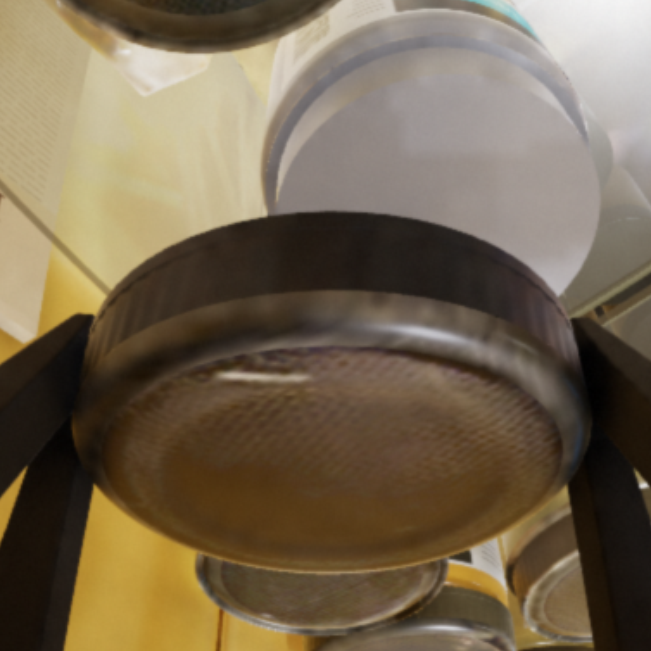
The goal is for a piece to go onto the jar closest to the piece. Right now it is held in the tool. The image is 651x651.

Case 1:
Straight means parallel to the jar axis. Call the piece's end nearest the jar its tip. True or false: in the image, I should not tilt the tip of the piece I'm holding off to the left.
False

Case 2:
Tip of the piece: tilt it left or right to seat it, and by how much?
Left by 2°

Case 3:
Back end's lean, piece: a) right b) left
b

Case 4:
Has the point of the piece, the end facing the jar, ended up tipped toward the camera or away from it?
Toward the camera

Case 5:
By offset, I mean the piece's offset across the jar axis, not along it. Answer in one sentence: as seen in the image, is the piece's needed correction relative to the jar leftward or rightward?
Its needed correction is rightward.

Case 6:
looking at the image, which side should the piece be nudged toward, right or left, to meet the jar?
right

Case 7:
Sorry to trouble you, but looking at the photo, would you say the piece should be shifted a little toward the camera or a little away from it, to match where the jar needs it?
away
